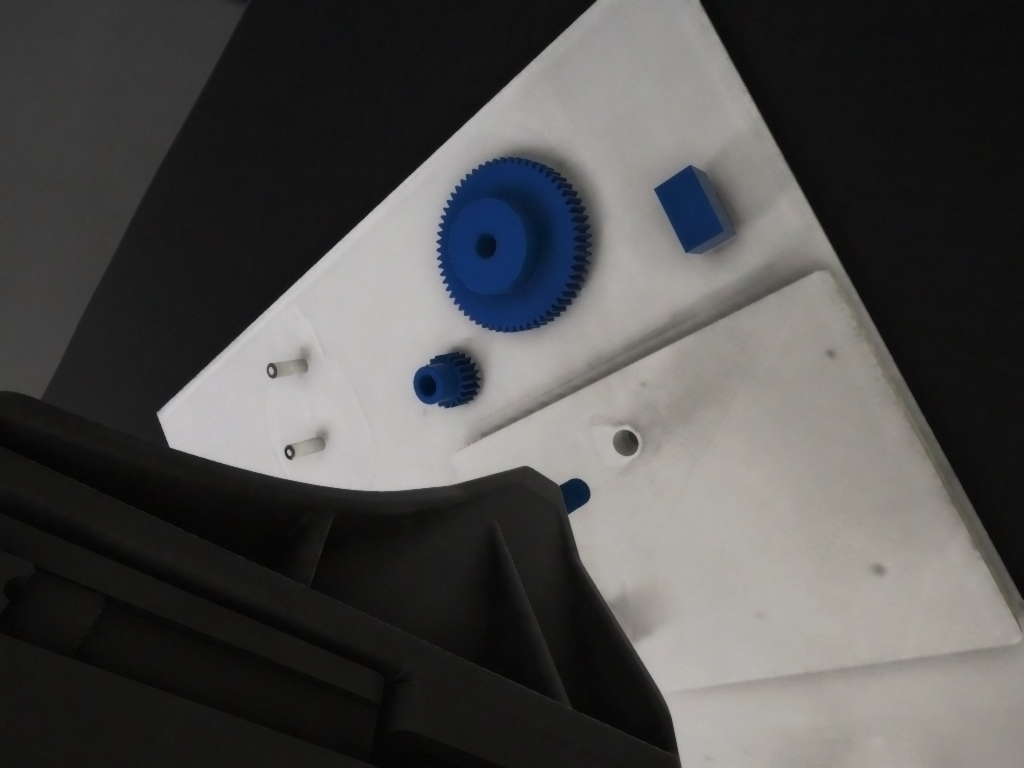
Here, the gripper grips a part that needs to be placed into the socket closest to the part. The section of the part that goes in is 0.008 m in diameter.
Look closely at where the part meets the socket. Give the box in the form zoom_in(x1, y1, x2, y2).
zoom_in(540, 390, 670, 520)
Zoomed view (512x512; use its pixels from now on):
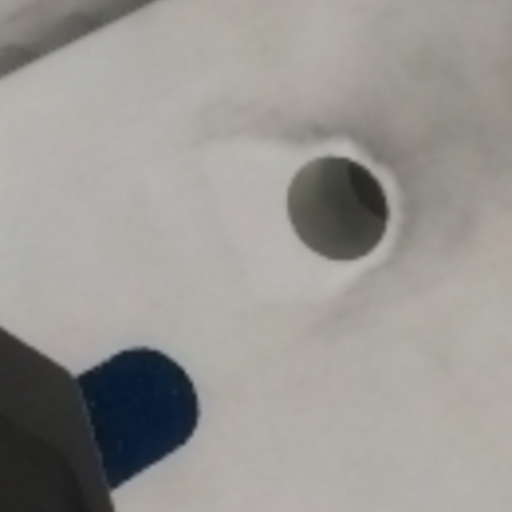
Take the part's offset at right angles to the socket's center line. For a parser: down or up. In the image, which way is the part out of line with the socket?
down
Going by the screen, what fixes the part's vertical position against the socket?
Bring it higher
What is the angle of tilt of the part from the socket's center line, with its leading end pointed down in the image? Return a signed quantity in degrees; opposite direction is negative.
0
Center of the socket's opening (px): (336, 208)
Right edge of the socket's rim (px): (386, 216)
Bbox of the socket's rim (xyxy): [287, 156, 386, 259]
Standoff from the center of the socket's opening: 31.9 mm
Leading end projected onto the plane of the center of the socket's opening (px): (320, 287)
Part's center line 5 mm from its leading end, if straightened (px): (119, 419)
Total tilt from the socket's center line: 2°
